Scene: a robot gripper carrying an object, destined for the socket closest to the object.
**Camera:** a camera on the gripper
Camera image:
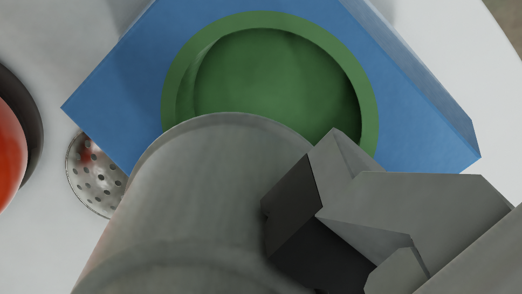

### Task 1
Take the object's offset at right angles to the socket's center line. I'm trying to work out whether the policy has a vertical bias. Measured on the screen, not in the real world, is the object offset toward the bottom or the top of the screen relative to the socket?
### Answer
Bottom

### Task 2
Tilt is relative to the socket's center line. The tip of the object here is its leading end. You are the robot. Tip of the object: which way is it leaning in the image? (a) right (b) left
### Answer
b

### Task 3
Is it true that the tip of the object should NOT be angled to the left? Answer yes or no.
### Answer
yes

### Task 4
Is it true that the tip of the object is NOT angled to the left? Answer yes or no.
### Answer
no

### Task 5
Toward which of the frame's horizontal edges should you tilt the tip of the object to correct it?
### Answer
Toward the top edge

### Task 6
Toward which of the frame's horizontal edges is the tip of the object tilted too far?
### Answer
Toward the bottom edge
